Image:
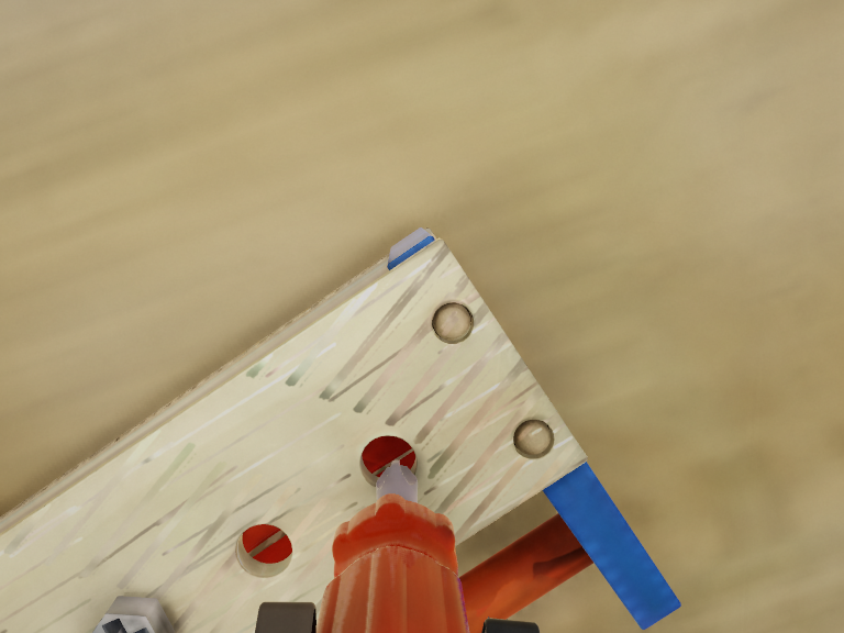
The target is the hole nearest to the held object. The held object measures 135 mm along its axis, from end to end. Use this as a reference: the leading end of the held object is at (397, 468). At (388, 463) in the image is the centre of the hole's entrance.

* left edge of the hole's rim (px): (360, 462)
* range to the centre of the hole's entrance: 22.5 cm
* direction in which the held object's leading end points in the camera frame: [-0.03, -0.13, 0.99]
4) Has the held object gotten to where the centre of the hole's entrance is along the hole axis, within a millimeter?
yes
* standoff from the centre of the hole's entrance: 0 mm
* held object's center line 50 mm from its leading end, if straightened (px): (397, 544)
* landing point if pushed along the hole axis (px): (397, 468)
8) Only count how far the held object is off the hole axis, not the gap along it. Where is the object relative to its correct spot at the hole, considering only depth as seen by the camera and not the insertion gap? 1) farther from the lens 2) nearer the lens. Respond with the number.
1
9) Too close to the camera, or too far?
Too far.
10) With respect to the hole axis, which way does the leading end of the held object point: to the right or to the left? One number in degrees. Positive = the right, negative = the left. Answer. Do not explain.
0
